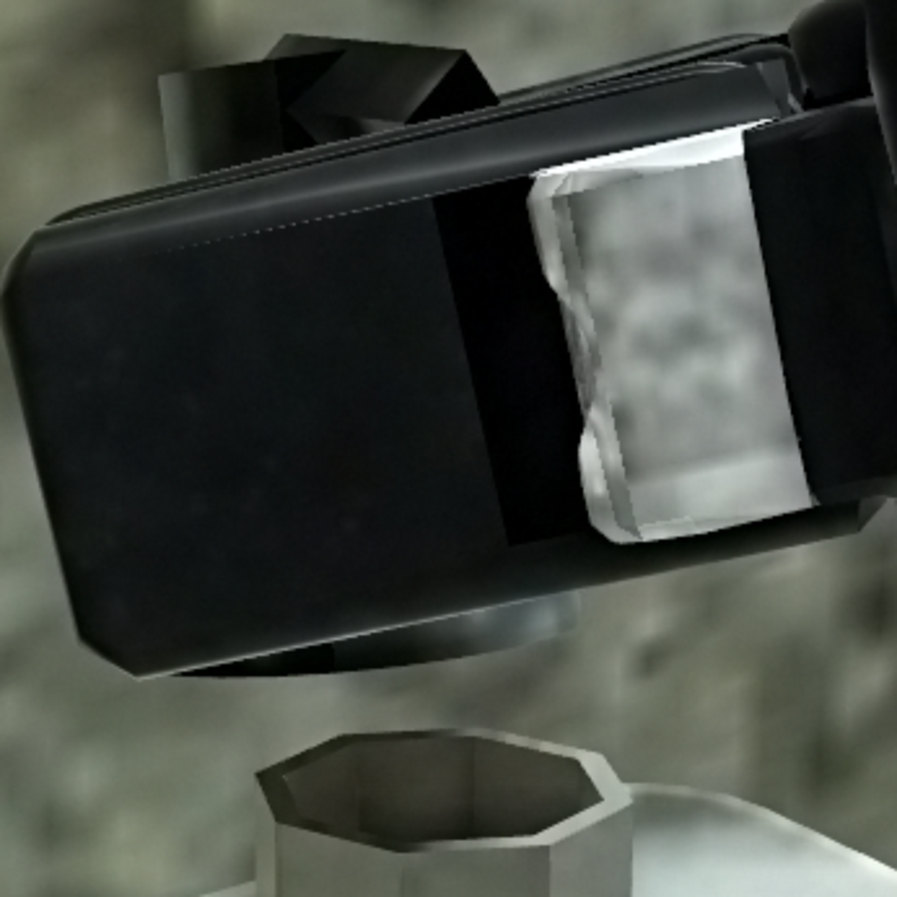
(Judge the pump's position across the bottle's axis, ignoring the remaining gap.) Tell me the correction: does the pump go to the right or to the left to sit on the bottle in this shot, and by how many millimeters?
To the right, 5 millimeters
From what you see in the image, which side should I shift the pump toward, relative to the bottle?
The right
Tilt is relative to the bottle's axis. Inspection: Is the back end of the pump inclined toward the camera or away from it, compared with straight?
The back end is inclined 13° away from the camera.
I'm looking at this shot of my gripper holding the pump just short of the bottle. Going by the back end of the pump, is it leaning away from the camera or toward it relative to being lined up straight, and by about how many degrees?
Away from the camera, 13°
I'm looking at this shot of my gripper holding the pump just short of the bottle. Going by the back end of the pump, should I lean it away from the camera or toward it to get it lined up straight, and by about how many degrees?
Toward the camera, 13°
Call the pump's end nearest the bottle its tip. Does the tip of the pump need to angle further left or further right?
Further left
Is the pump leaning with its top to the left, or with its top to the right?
Top to the left
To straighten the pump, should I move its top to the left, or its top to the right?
Top to the right
